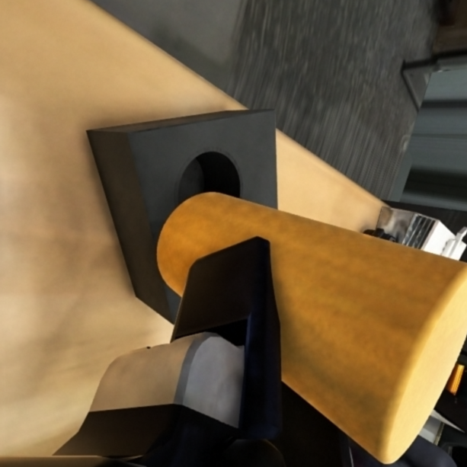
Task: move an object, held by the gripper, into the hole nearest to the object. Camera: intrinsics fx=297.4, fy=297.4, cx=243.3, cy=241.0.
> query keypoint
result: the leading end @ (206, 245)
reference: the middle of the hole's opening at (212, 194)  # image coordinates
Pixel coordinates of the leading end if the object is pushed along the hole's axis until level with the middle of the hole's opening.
(158, 225)
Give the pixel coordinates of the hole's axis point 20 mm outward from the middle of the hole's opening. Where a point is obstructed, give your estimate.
(242, 201)
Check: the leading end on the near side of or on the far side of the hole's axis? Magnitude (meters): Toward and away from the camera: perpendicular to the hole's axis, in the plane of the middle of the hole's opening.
0.0234 m to the near side
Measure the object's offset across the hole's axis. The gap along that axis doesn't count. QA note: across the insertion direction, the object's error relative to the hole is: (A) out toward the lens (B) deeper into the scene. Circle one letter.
A
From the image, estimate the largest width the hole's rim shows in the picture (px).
83
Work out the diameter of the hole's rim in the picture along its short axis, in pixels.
61
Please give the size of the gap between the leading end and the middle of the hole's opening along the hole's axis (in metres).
0.0305
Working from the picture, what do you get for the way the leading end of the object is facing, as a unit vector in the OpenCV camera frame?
[-0.65, -0.29, 0.71]
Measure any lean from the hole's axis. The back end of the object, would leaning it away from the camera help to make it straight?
Yes
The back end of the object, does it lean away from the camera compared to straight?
No
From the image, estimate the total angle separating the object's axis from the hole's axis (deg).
7
